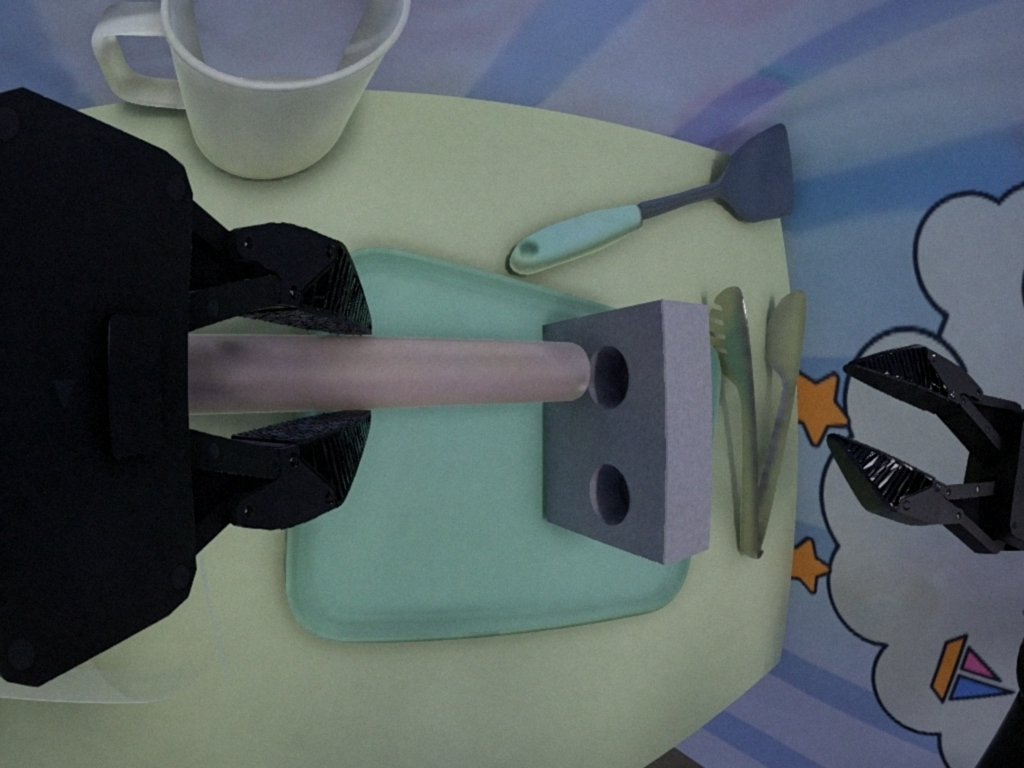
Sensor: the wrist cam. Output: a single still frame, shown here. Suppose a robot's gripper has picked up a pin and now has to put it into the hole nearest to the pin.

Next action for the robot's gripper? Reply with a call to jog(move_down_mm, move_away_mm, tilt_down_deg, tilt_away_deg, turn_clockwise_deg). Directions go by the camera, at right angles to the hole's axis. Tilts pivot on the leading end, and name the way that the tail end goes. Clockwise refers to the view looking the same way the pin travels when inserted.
jog(3.4, -11.0, 0, 4, 0)

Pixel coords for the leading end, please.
(573, 371)

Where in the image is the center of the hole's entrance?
(606, 377)

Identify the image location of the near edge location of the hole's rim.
(628, 377)

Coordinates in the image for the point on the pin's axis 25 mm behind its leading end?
(533, 371)

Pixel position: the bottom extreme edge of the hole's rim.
(607, 410)

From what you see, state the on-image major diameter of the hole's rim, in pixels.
64

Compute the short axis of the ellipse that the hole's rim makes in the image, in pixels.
42

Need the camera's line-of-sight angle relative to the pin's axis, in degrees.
50

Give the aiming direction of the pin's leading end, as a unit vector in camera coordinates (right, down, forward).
[0.84, -0.02, 0.54]

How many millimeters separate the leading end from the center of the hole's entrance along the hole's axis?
14 mm

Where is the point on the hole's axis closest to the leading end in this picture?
(585, 378)

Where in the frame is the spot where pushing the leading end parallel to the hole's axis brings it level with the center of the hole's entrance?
(593, 371)

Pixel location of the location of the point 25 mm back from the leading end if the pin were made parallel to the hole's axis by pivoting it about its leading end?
(531, 372)

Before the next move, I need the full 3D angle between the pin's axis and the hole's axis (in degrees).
4
